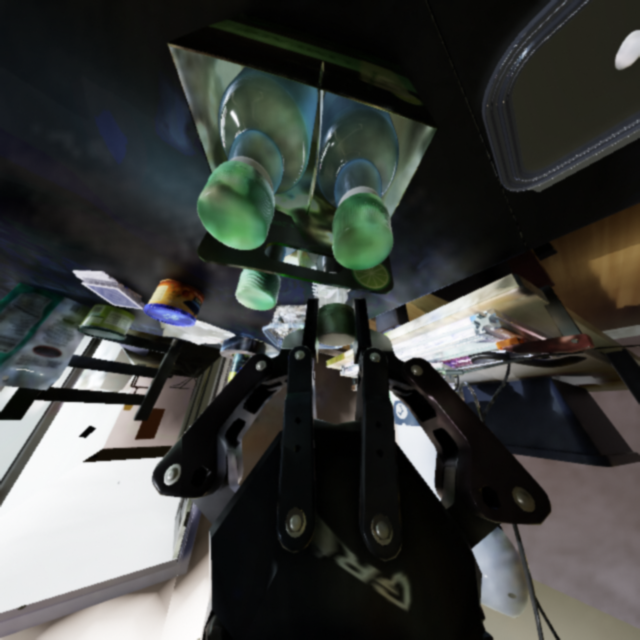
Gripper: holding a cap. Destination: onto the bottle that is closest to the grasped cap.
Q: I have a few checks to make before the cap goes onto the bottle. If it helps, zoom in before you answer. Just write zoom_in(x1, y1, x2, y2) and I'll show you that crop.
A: zoom_in(280, 260, 380, 360)
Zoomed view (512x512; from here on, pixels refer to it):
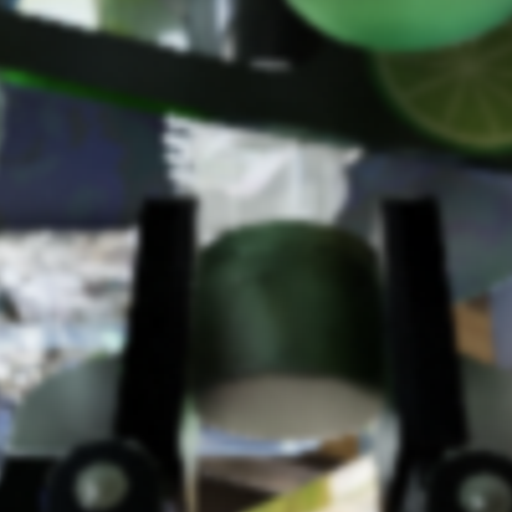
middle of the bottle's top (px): (259, 256)
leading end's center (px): (287, 269)
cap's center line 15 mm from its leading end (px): (287, 373)
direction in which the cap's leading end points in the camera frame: [0.05, -0.89, 0.46]
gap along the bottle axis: 3.0 mm
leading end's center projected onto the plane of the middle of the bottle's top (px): (288, 250)

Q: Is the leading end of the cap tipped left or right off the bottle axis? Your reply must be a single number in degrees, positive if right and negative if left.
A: 0

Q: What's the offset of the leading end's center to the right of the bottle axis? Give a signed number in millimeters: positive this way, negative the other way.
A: 3.8

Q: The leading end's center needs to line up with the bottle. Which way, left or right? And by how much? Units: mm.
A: 3.8 mm left
